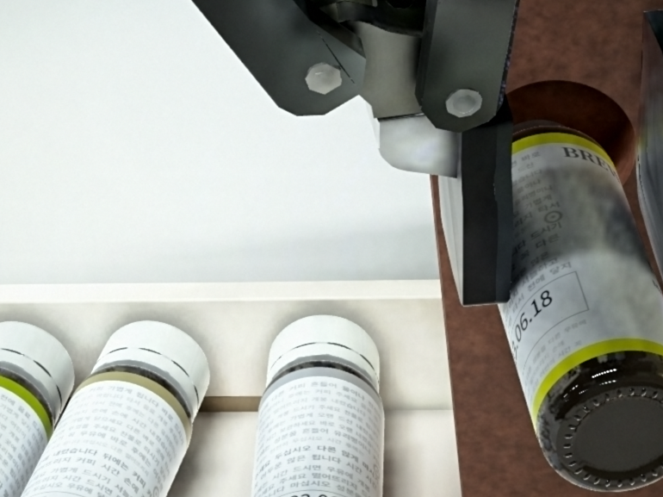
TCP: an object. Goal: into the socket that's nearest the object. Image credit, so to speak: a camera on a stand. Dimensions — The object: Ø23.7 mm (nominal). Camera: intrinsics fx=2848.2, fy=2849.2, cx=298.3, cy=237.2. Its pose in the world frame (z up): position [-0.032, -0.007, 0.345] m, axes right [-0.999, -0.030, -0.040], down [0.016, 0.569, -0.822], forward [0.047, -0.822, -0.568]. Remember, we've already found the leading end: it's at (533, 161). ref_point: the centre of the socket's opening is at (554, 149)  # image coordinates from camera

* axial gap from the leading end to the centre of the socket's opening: 6.0 mm
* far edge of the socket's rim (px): (556, 217)
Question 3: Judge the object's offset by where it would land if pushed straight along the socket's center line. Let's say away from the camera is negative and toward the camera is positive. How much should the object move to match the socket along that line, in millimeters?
-1.8 mm
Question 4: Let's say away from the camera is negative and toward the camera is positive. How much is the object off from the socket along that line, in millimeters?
+1.8 mm
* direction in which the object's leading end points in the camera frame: [-0.12, -0.58, 0.81]
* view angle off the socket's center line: 33°
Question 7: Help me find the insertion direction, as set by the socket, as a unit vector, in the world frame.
[-0.02, -1.00, 0.00]
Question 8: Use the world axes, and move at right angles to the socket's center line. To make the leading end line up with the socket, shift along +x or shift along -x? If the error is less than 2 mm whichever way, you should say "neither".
-x
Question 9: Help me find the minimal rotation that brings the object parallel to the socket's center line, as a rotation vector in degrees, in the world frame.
[1, 0, -10]
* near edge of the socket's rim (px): (552, 80)
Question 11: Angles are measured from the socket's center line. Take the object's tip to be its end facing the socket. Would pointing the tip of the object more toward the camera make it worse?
Yes
